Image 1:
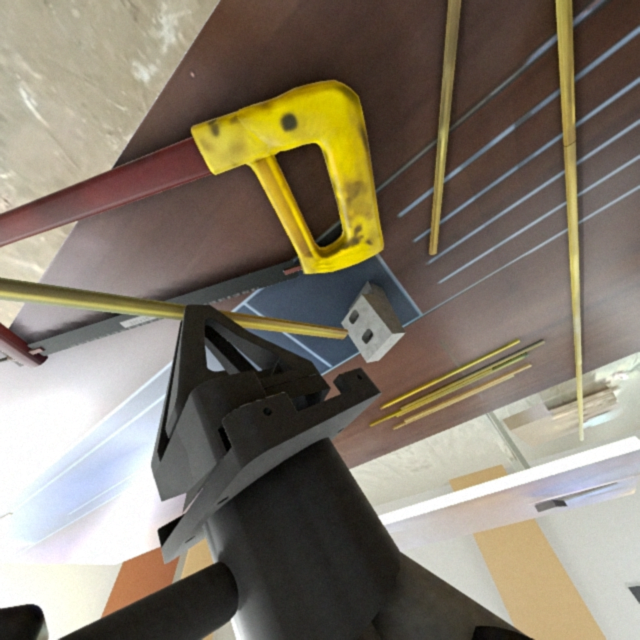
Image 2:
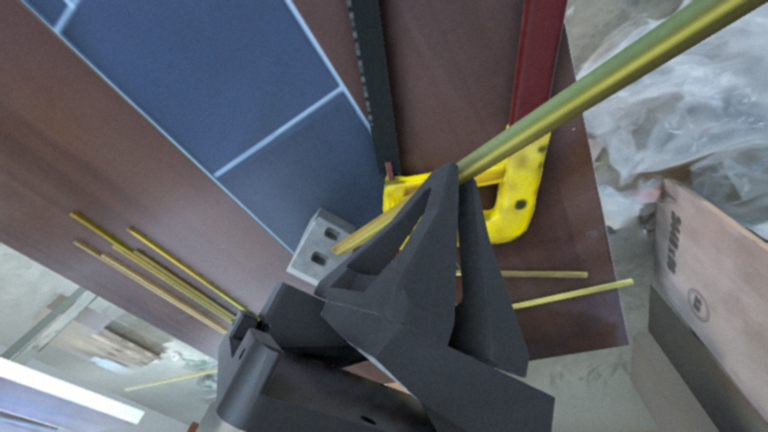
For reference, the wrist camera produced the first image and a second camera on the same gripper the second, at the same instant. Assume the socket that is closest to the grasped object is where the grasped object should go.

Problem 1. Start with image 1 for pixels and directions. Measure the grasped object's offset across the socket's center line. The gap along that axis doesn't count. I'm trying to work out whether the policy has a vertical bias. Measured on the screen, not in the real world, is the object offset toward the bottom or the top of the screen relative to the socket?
Top

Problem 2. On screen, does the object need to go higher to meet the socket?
No

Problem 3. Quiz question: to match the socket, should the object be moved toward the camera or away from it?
Away from it

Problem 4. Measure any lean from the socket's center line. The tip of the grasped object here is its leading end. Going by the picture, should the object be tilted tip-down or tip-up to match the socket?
tip-up

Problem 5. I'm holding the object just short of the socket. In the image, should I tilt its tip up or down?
Up

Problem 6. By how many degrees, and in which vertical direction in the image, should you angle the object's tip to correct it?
9° up
